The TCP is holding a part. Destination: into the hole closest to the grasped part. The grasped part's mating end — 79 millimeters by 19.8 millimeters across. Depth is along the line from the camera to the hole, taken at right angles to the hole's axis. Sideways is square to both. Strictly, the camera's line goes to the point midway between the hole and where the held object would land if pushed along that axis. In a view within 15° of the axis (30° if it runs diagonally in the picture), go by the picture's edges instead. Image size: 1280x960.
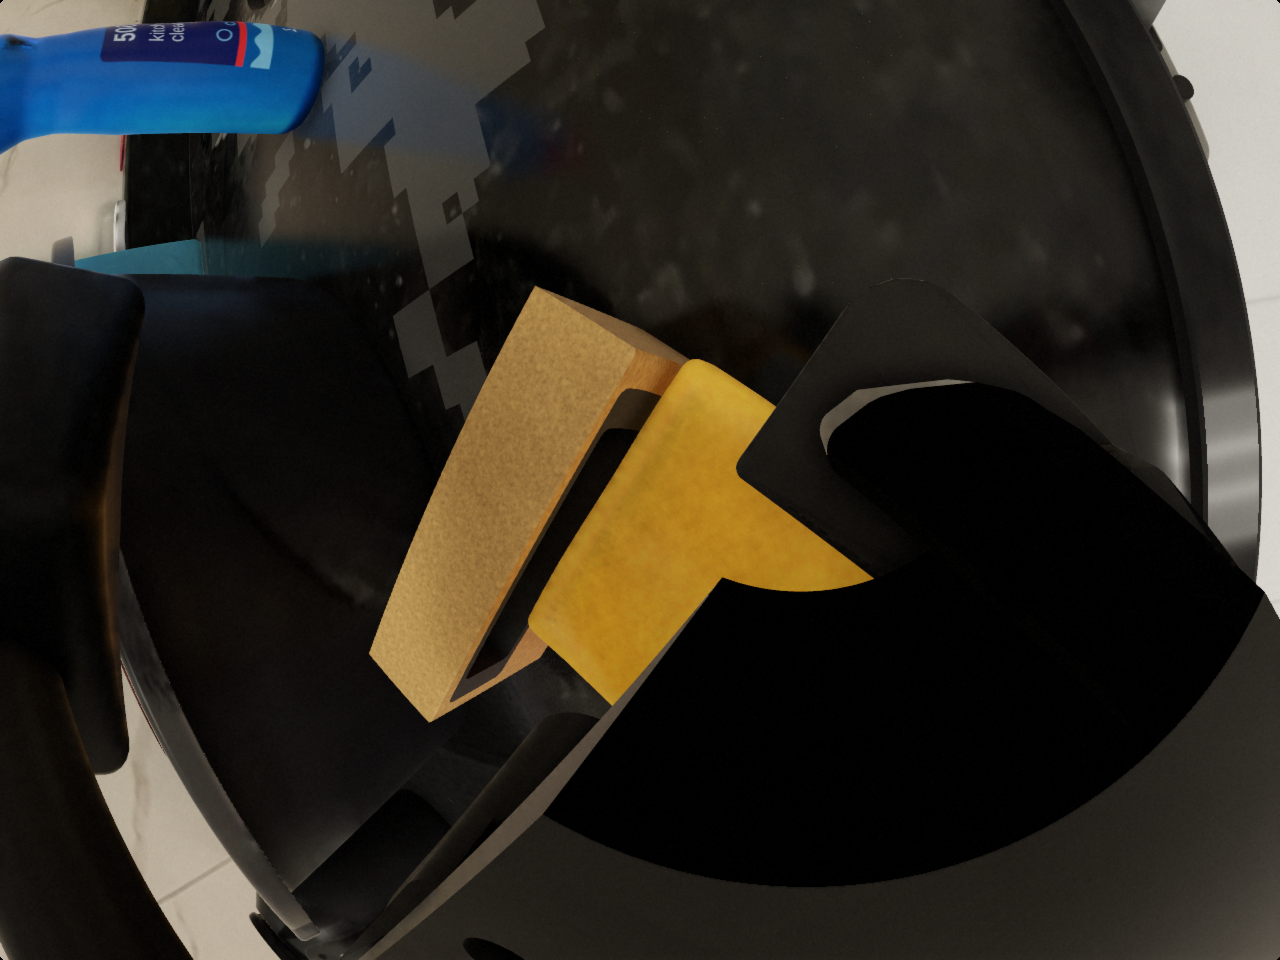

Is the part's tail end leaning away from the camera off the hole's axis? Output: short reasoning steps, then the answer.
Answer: If it were straight, the part would be seen about 72° from end-on
It's seen about 69° from end-on
Its tail end leans 72 - 69 = 3° towards the camera, so its leading end points away from the camera
=> No
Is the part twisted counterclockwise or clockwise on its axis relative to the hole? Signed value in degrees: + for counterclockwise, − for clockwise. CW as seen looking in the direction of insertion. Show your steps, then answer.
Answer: Across its leading end, its midline runs from [543, 612] to [699, 361]
Matched to the hole, that would run from [544, 611] to [698, 361]
So it's rolled about 1° clockwise
=> -1
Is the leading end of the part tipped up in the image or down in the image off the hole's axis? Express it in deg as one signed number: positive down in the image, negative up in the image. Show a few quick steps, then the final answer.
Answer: Leading end at [614, 498]
30 mm back along its center line: [709, 576]
If it were straight, that would be at [712, 574]
The difference has a component of 3.7 px down in the image
At about 4.36 px/mm, that's 3.7 / 4.36 = 0.8 mm
Its tail end leans asin(0.8 / 30) = 2° that way, so its leading end points up in the image
=> -2
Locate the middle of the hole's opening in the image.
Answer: [546, 564]
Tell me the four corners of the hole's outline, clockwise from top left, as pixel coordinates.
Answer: [605, 428], [645, 429], [507, 657], [462, 681]
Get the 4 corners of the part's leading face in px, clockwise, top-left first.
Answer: [684, 353], [713, 368], [562, 604], [520, 620]
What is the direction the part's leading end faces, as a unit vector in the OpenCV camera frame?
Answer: [-0.73, -0.58, 0.35]
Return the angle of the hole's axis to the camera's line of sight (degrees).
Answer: 71 degrees
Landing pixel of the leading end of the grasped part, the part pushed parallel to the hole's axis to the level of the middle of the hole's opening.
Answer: [604, 490]
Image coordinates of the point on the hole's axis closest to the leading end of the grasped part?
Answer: [555, 572]
